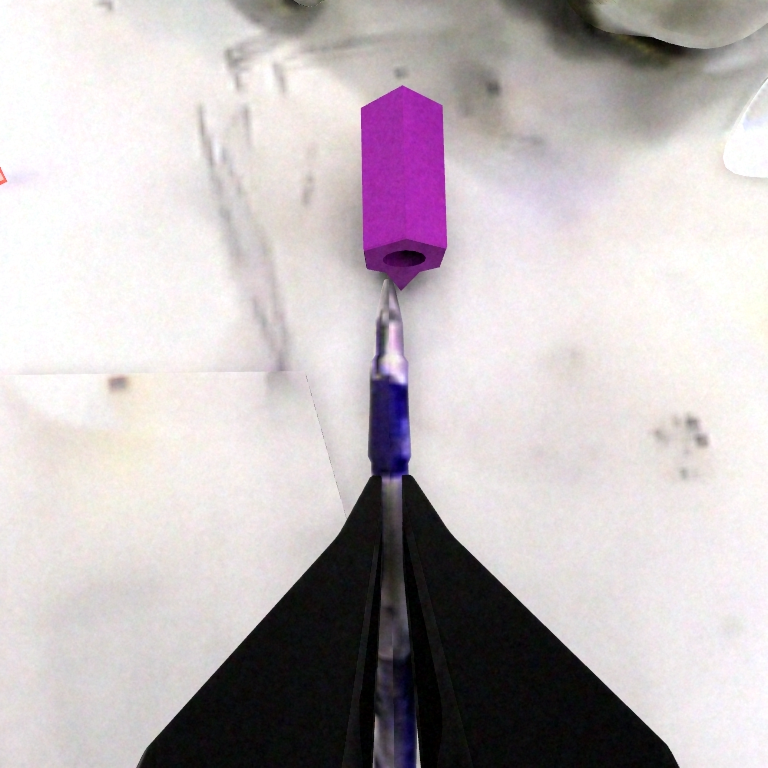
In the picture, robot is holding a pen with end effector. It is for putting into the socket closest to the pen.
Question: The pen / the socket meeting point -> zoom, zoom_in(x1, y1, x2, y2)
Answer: zoom_in(270, 220, 450, 400)
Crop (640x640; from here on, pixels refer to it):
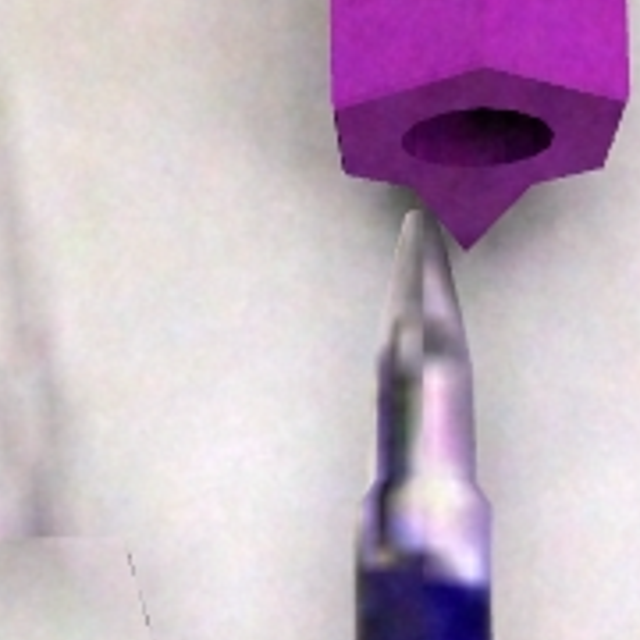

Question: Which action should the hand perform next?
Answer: Move the pen 5 mm to the right and 2 mm nearer to the camera. Then push it straight in.

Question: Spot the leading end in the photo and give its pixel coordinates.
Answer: (421, 214)

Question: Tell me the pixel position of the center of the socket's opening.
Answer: (477, 141)

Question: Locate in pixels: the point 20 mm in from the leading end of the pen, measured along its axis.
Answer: (423, 436)

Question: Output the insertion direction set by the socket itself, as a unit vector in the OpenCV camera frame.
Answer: [-0.02, -1.00, 0.06]

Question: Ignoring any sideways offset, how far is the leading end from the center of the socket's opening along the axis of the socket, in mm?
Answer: 6 mm

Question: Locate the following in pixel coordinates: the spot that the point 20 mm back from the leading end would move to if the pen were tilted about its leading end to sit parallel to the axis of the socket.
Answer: (426, 437)

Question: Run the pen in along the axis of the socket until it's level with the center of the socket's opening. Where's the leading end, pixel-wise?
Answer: (419, 150)

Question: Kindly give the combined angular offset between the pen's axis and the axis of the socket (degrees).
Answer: 1.4
